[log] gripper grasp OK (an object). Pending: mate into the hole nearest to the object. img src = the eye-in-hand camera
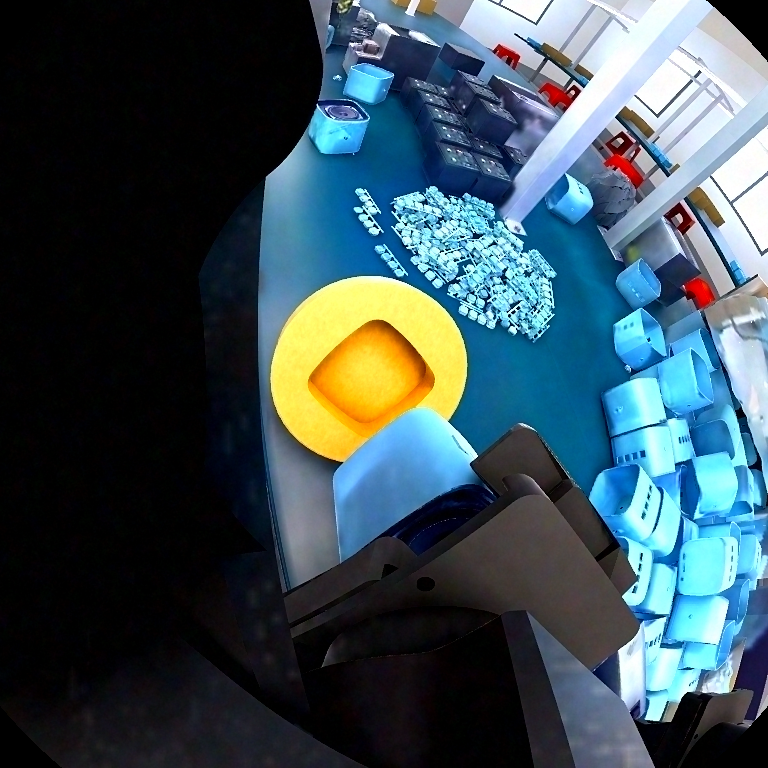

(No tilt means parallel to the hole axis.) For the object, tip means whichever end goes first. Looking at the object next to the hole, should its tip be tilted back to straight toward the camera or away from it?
Its tip should be tilted back toward the camera.

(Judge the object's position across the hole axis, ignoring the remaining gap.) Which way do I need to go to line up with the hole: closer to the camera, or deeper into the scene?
Closer to the camera.

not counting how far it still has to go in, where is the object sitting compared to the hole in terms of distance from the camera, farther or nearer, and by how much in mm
farther, 28 mm

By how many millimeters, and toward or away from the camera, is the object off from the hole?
28 mm away from the camera.
